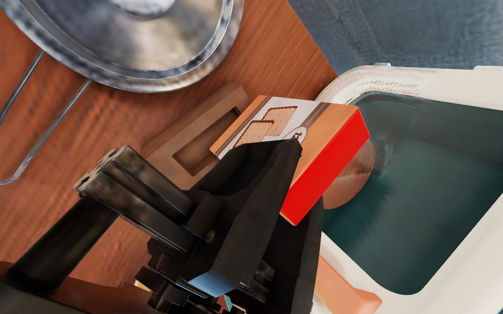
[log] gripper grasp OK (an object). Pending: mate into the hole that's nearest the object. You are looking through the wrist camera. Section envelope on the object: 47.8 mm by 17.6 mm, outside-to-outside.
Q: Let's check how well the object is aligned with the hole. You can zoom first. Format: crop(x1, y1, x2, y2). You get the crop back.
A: crop(60, 0, 330, 270)
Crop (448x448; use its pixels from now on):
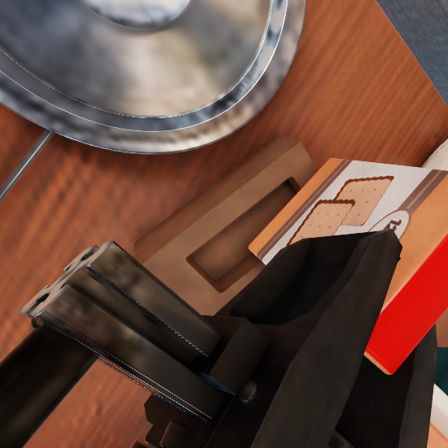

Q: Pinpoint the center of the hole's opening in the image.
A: x=255, y=236

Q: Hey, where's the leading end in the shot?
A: x=302, y=215

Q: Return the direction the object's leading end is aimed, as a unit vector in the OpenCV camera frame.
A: [-0.46, -0.30, 0.83]

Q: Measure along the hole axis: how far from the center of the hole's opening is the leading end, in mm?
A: 4 mm

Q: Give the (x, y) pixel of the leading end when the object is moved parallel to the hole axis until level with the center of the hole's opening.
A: x=298, y=212

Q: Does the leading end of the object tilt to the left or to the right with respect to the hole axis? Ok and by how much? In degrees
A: 3 degrees left

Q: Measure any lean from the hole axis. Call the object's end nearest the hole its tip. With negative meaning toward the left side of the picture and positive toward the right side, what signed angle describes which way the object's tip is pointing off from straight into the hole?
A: -3°

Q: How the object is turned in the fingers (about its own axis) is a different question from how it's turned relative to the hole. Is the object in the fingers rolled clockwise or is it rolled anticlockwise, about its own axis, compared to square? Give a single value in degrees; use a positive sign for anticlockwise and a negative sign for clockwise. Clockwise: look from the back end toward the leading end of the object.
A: 6

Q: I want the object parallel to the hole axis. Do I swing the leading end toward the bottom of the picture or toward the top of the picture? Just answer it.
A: up

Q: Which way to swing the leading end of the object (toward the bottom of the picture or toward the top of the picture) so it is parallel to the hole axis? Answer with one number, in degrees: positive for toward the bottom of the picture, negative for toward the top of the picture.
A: -6

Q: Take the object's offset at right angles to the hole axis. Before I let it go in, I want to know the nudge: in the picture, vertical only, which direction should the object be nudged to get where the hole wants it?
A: Down

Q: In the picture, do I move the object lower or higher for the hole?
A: Move it lower in the picture.

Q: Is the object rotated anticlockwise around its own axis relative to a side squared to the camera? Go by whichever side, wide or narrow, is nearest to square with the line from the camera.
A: no

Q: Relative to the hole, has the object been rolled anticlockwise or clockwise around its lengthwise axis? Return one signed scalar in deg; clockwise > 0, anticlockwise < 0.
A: -7
